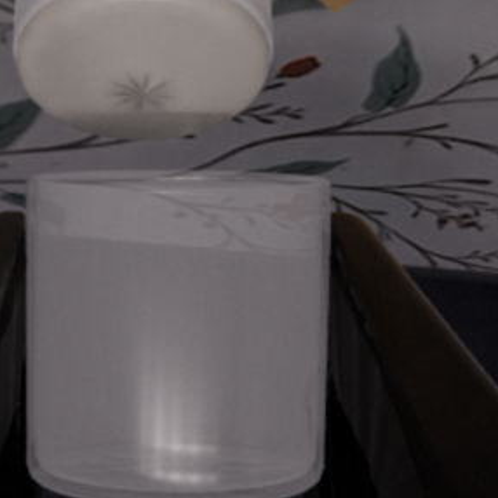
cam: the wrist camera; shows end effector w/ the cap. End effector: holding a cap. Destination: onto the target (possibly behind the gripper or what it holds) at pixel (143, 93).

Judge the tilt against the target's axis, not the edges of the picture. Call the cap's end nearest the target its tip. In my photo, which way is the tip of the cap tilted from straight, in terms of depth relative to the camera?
Toward the camera
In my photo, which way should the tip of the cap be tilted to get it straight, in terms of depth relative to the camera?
Away from the camera
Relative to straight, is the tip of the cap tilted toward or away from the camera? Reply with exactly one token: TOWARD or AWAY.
TOWARD
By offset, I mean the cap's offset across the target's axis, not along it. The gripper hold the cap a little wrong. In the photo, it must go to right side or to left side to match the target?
Left side
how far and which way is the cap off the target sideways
3.0 mm right
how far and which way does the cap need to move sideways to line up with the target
3.0 mm left
